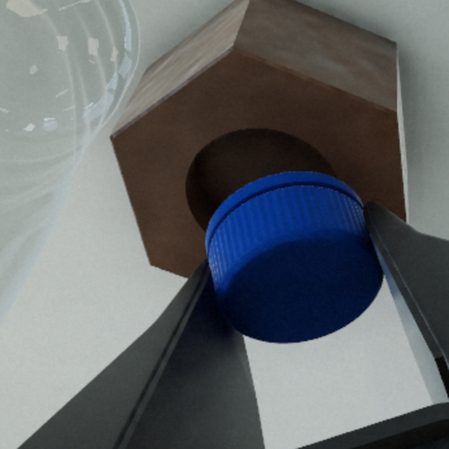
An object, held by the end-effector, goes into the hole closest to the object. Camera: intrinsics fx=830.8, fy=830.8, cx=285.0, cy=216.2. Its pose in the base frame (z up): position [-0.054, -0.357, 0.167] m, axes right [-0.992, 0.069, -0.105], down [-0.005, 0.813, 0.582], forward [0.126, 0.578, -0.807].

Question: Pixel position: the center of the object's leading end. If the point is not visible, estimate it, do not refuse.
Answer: (286, 232)

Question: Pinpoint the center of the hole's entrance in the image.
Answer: (262, 196)

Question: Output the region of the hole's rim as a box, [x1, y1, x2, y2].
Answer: [185, 128, 340, 257]

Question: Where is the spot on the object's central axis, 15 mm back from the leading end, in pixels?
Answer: (302, 292)

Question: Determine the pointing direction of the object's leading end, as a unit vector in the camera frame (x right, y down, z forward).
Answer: [-0.19, -0.69, 0.70]

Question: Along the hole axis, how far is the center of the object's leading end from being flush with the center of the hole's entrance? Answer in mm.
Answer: 13 mm

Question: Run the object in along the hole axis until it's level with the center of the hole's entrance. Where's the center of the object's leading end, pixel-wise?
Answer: (292, 194)

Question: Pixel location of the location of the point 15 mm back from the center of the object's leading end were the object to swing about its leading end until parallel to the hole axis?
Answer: (276, 284)

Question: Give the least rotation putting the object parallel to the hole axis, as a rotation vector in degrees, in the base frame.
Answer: [10, 17, 0]

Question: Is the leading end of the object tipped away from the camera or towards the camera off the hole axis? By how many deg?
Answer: Towards, 6°

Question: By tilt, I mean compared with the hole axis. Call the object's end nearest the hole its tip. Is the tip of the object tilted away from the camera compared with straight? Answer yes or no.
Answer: no

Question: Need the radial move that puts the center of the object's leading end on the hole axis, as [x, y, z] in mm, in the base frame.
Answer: [6.1, 0.6, 0.0]

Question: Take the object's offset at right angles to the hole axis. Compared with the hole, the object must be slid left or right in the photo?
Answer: Left

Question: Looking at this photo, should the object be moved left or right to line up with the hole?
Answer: It should be moved left.

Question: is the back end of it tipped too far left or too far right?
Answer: right

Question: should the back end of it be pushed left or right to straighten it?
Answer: left

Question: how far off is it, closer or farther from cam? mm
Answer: closer, 2 mm

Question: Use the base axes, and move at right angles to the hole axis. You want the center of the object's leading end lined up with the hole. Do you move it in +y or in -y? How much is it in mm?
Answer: +y, 1 mm
